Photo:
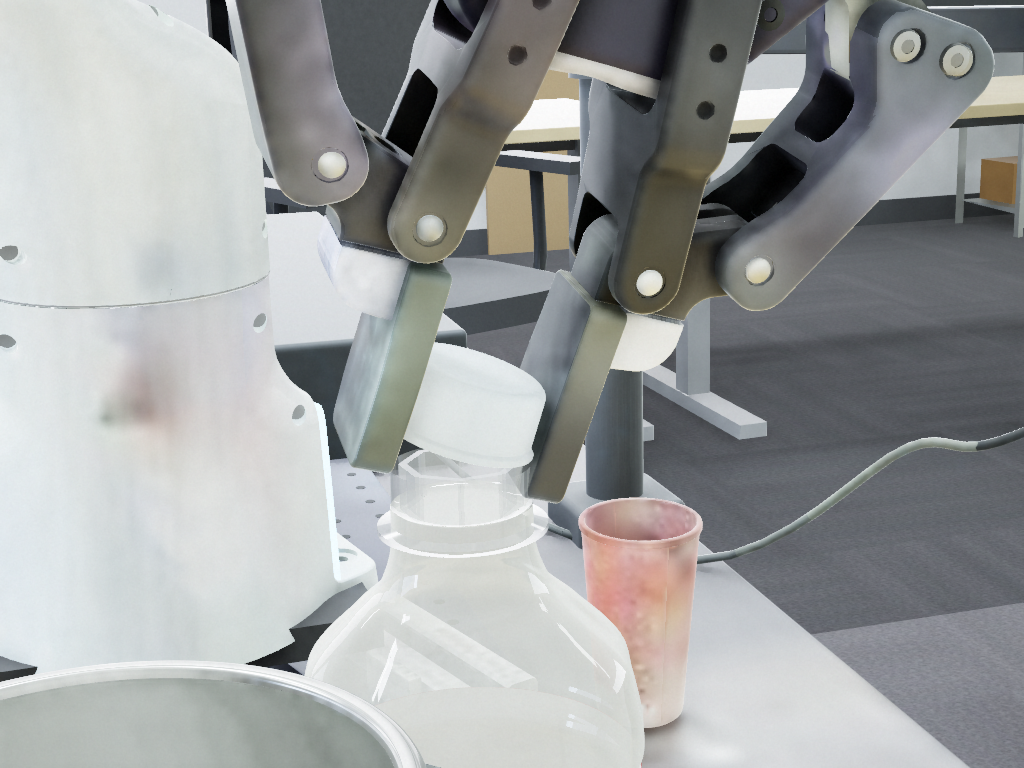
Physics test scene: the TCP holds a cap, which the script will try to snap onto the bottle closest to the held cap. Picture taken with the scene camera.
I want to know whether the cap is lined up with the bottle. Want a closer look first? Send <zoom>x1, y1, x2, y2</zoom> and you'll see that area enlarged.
<zoom>320, 320, 570, 570</zoom>
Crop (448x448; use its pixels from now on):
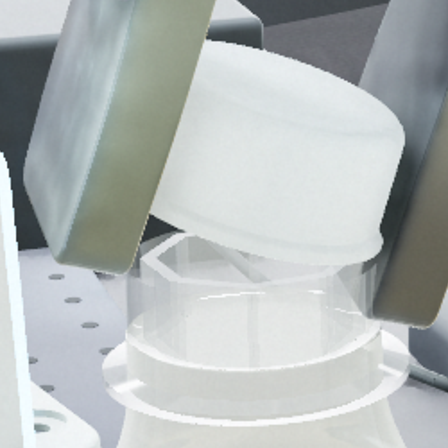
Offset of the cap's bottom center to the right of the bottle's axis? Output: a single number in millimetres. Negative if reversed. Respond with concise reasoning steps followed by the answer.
Bottom at [241, 202], bottle at [251, 254]
Gap along the axis ≈ 5.3 mm
Pushed straight on, it lands at [243, 253]
Its miss has a component of 7.8 px left
Scale that way ≈ 10.16 px/mm
Offset = 7.8 / 10.16 = 0.8 mm
Answer: -0.8
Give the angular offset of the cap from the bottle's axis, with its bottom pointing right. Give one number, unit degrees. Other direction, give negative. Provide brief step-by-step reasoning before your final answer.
Bottom at [241, 202]
10 mm back along its center line: [271, 108]
If it were straight, that would be at [238, 103]
The difference has a component of 33.6 px right
At about 10.3 px/mm, that's 33.6 / 10.3 = 3.3 mm
Its rear end leans asin(3.3 / 10) = 19° that way, so its bottom points left
Answer: -19
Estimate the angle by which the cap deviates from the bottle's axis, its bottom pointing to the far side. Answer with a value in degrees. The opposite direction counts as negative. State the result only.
3
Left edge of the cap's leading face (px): [99, 162]
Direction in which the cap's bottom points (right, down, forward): [-0.30, 0.92, 0.27]
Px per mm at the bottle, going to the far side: 3.0
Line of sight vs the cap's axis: 72 deg
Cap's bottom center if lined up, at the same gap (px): [249, 202]
